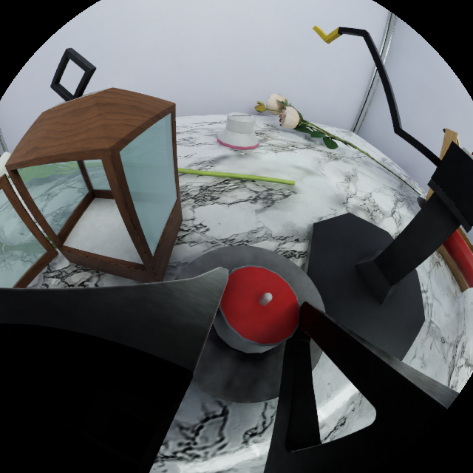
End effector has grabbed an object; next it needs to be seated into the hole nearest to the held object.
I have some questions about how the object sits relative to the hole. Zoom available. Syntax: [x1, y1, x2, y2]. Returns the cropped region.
[170, 260, 310, 400]
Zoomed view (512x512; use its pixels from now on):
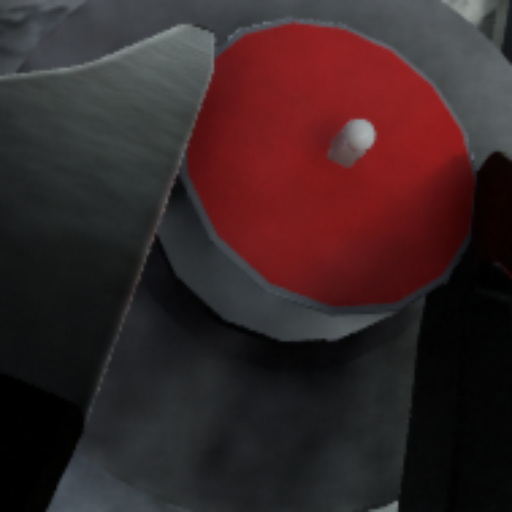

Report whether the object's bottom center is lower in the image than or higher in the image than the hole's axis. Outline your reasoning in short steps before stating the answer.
Bottom at (294,198), hole at (295,204)
Gap along the axis ≈ 6.4 mm
Pushed straight in, it lands at (285,210)
Its miss has a component of 6.4 px toward the bottom of the picture
Scale that way ≈ 6.83 px/mm
Offset = 6.4 / 6.83 = 0.9 mm
Final answer: lower

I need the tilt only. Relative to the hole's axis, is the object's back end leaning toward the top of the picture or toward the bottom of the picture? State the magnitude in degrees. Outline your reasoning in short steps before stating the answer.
Bottom at (294,198)
20 mm back along its center line: (364,128)
If it were straight, that would be at (331,147)
The difference has a component of 20.7 px toward the top of the picture
At about 8.78 px/mm, that's 20.7 / 8.78 = 2.4 mm
Its back end leans asin(2.4 / 20) = 7° that way, so its bottom points toward the bottom of the picture
Final answer: up, 7°
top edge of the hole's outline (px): (291,76)
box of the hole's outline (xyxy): [152, 78, 431, 344]
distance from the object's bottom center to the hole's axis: 1.8 mm
